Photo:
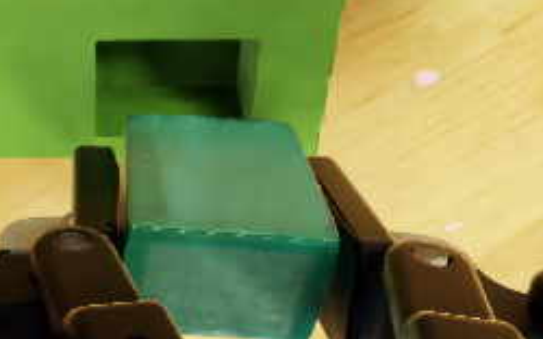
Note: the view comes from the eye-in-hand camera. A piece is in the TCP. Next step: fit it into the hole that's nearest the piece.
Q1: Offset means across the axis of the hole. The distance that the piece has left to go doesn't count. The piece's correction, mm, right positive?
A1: -3 mm

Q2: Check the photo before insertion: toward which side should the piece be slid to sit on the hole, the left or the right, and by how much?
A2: The left, 3 mm

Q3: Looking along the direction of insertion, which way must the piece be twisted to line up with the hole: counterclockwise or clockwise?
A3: counterclockwise

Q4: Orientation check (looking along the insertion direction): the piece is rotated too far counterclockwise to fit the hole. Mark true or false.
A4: False

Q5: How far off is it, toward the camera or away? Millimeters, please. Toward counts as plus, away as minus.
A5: -2 mm

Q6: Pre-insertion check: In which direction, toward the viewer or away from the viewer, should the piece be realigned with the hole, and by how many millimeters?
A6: Toward the viewer, 2 mm

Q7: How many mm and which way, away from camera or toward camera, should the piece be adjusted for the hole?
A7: 2 mm toward the camera.

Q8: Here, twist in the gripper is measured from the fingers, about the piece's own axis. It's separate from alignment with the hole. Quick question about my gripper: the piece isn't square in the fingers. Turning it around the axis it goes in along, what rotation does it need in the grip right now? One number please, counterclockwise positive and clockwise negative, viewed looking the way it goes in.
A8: 2°

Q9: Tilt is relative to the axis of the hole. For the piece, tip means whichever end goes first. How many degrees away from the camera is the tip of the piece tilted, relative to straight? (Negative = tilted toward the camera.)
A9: 4°

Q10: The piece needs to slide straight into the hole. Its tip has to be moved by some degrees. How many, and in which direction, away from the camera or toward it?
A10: 4 degrees, toward the camera.
